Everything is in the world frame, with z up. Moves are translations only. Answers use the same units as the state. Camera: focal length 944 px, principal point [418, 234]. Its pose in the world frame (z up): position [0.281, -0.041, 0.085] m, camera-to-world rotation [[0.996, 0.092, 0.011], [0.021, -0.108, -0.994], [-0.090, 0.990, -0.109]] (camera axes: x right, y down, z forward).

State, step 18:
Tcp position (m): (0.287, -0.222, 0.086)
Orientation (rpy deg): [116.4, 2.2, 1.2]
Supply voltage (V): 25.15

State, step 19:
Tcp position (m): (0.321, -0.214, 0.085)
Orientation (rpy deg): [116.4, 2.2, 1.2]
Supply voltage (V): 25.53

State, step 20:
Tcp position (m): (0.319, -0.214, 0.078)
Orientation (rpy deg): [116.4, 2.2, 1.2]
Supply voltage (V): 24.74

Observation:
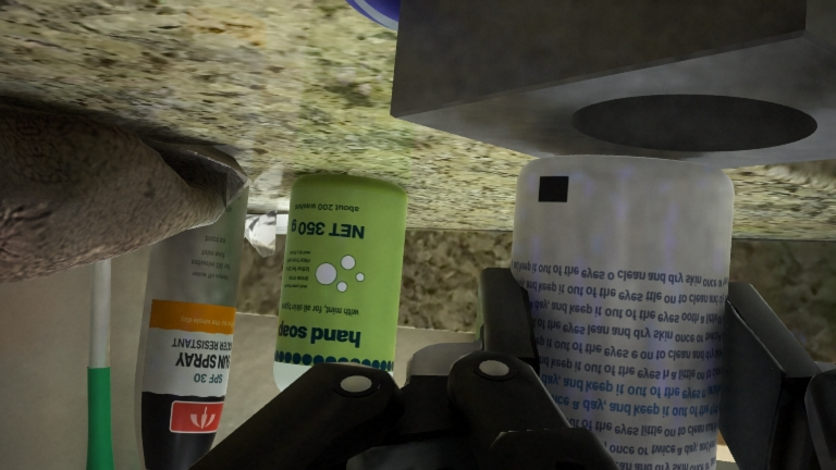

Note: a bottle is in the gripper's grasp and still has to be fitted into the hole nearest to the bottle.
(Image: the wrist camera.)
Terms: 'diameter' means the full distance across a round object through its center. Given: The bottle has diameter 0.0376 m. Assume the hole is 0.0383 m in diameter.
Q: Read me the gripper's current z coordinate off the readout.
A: 0.078
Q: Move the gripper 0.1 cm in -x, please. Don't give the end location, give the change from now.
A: (-0.001, 0.000, 0.000)
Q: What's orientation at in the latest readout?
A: [116.4, 2.2, 1.2]
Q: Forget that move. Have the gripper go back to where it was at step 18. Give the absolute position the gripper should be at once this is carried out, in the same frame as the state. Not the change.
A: (0.287, -0.222, 0.086)
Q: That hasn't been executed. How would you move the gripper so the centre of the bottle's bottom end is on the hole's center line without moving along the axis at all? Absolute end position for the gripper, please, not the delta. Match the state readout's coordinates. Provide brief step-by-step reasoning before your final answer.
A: Now at (0.319, -0.214, 0.078)
Move by (0.007, 0.015, 0.000)
x: 0.319 + 0.007 = 0.326
y: -0.214 + 0.015 = -0.199
z: 0.078 + 0.000 = 0.078
So: (0.326, -0.199, 0.078)
